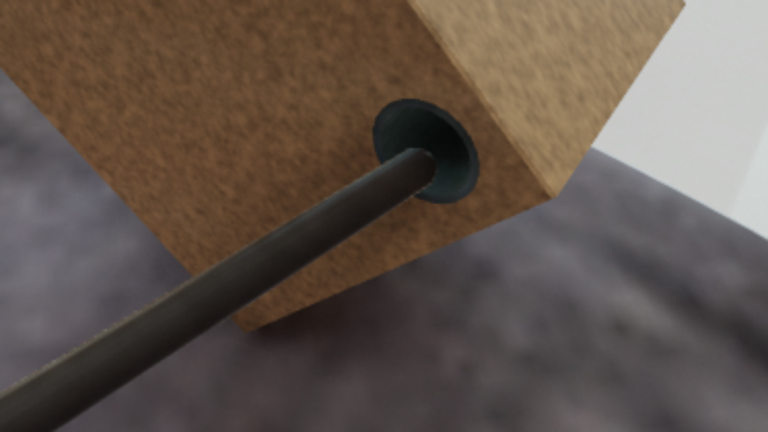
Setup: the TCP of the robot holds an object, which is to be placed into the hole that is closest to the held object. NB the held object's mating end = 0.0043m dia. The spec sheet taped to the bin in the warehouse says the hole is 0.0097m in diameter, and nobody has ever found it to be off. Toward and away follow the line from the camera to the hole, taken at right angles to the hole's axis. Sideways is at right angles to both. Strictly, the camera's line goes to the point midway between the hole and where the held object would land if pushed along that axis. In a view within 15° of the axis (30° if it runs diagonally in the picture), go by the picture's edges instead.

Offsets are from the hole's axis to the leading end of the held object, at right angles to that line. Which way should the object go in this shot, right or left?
It should go left.

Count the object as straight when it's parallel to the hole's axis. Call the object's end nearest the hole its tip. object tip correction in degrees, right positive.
-13.1

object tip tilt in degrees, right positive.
13.1

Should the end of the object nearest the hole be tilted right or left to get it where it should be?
left
